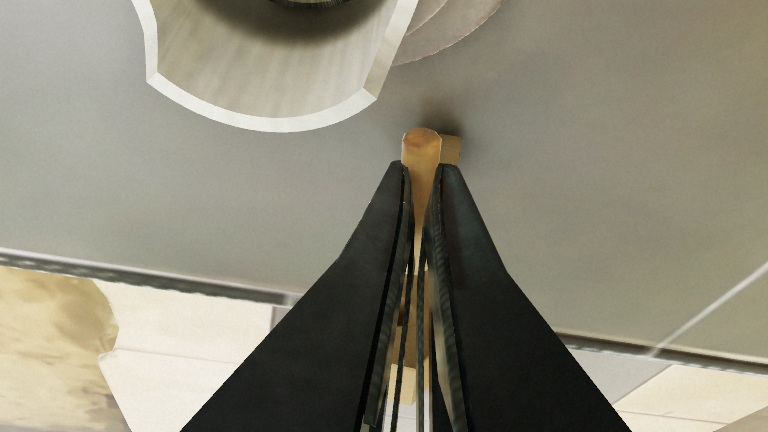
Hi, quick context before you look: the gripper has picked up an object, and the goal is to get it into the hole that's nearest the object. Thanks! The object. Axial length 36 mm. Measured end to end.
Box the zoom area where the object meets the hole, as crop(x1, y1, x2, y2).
crop(310, 110, 540, 340)
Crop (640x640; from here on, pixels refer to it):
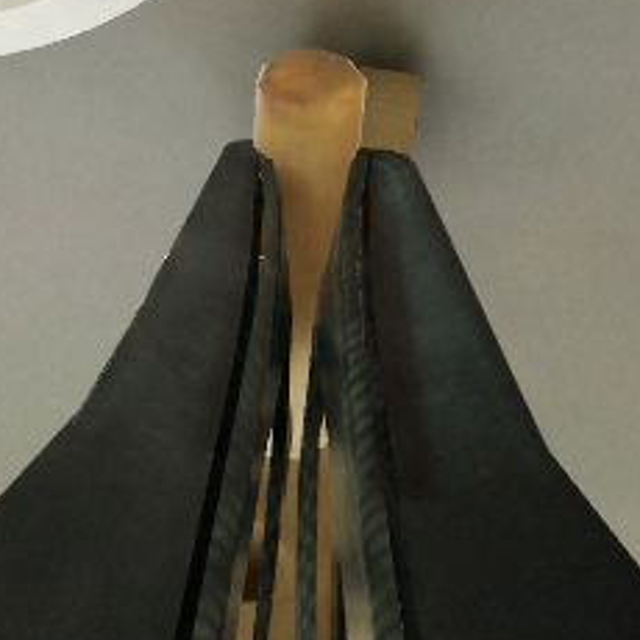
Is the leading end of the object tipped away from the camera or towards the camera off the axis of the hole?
towards
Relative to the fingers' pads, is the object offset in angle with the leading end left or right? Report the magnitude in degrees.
0 deg
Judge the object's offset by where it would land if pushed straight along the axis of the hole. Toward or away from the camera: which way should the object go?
Toward the camera
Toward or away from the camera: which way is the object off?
Away from the camera
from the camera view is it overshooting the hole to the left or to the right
to the right
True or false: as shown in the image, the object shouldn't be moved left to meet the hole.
False
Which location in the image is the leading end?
[286, 432]
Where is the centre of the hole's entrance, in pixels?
[235, 558]
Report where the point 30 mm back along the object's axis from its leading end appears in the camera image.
[306, 148]
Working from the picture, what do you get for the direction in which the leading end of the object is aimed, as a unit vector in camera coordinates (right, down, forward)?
[-0.01, 0.72, 0.69]
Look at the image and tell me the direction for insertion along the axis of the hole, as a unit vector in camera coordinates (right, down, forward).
[-0.02, 0.66, 0.75]
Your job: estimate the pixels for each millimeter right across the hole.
11.0
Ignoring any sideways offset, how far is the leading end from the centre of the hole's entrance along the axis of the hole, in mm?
16 mm
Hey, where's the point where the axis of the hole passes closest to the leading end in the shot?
[241, 455]
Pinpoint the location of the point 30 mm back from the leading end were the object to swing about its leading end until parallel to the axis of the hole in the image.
[311, 173]
